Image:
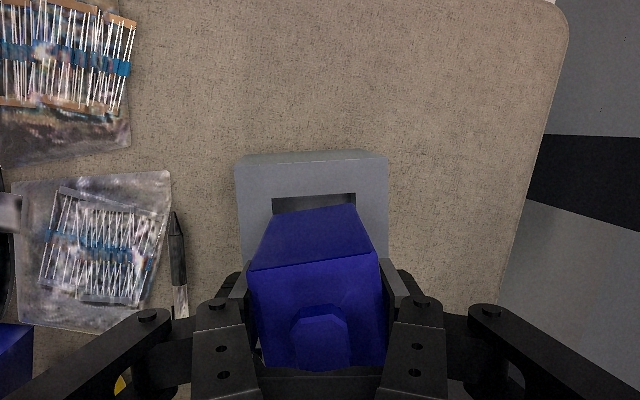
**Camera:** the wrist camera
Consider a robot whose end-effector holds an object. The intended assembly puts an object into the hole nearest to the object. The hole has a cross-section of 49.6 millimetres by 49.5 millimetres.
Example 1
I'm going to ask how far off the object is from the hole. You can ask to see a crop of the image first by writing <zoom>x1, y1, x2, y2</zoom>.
<zoom>140, 100, 430, 390</zoom>
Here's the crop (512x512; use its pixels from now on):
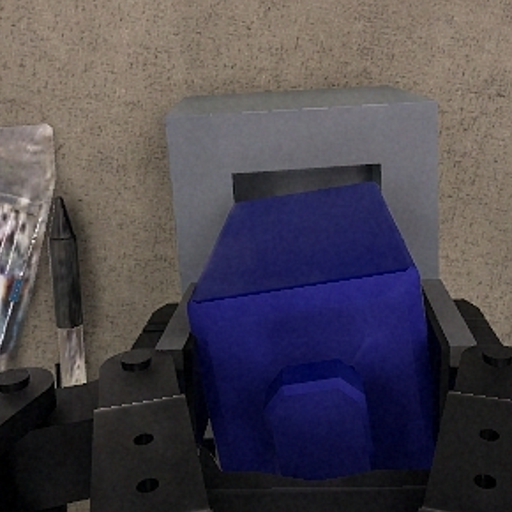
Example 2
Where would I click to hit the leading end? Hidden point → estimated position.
[315, 260]
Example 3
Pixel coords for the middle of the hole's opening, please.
[310, 240]
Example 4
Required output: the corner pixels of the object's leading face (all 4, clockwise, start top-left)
[231, 202], [376, 179], [396, 315], [257, 336]
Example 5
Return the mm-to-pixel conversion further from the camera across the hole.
2.8
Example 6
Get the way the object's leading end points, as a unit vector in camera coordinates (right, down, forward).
[-0.01, -0.20, 0.98]
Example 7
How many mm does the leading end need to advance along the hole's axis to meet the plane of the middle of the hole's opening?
17.6 mm
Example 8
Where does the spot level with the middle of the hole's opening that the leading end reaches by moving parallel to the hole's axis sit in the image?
[309, 243]
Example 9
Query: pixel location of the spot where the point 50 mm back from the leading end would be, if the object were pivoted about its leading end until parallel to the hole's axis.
[340, 329]
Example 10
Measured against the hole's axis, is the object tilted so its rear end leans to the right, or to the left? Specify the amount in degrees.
left, 6°
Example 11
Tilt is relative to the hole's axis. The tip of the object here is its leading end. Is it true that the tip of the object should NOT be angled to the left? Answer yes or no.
no
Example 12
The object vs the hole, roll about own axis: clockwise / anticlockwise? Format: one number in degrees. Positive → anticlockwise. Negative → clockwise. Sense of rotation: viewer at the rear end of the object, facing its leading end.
+6
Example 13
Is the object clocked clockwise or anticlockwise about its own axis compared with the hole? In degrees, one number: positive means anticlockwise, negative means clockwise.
+6
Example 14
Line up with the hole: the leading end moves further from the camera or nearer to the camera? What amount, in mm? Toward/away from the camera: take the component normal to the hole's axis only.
nearer, 0.8 mm
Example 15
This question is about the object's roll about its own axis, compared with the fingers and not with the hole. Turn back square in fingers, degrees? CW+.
+8°
